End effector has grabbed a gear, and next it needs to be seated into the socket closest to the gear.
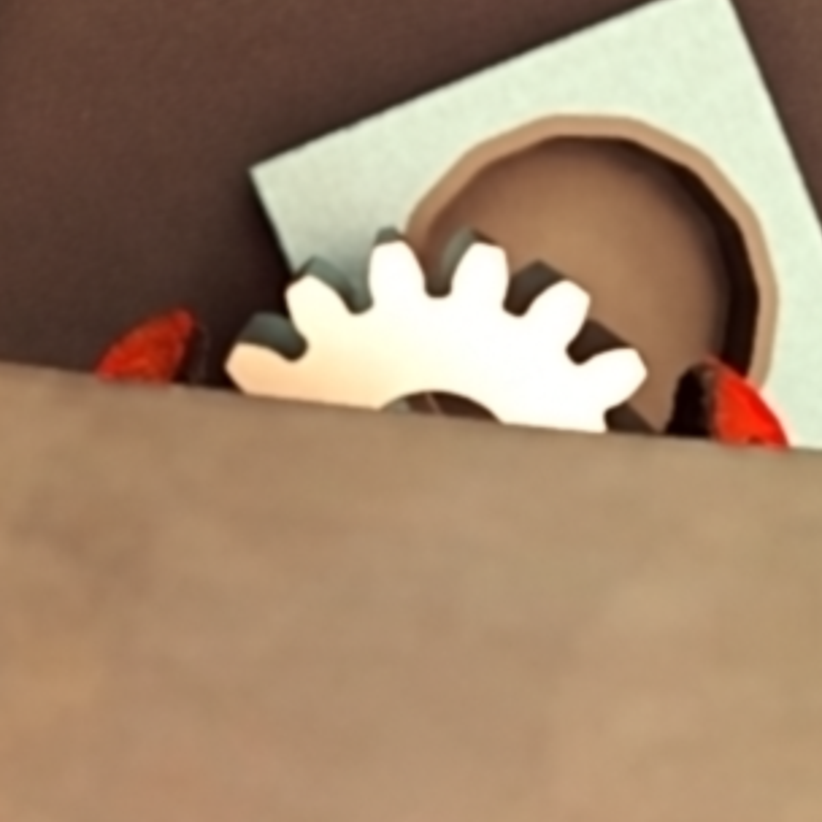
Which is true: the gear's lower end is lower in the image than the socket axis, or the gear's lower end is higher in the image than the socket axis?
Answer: lower

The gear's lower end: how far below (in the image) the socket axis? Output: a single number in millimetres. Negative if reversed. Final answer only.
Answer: 9.1

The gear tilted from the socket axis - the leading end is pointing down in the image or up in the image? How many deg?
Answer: up, 1.1 degrees
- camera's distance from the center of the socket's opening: 17.7 cm
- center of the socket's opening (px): (586, 314)
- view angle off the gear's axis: 11.0 degrees
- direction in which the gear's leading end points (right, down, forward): [-0.09, -0.03, 1.00]
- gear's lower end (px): (424, 422)

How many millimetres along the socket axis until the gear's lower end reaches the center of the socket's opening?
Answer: Unclear when looking along the axis: probably 12 to 30 mm. A side view would help.
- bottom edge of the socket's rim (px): (585, 490)
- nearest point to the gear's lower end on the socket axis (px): (624, 335)
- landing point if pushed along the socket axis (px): (415, 388)

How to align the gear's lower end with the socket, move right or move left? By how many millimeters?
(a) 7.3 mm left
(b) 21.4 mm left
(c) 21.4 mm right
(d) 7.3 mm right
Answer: c

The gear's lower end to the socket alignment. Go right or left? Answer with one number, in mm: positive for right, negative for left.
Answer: 21.4
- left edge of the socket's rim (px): (405, 315)
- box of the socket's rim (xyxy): [406, 135, 757, 490]
